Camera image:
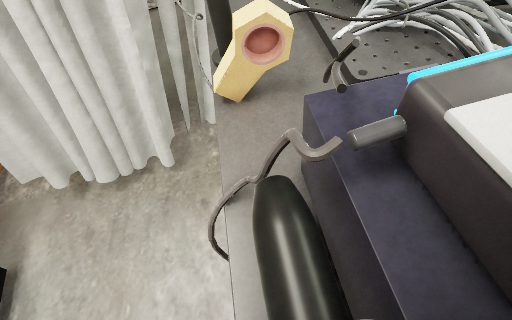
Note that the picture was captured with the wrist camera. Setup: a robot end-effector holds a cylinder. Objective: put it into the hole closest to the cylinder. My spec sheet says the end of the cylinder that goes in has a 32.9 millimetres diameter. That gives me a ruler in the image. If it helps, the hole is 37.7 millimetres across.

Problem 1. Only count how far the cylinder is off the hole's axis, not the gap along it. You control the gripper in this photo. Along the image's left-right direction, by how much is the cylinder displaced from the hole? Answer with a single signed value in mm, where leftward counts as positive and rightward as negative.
+14.9 mm
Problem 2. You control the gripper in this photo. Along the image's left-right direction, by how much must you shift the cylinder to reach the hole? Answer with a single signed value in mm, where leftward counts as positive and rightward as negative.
-14.9 mm
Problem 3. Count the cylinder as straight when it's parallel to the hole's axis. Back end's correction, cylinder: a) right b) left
b
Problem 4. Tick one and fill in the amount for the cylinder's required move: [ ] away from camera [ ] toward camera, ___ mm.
Toward camera, 3.3 mm
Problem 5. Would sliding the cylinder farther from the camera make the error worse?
Yes
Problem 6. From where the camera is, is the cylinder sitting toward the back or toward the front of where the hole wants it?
back
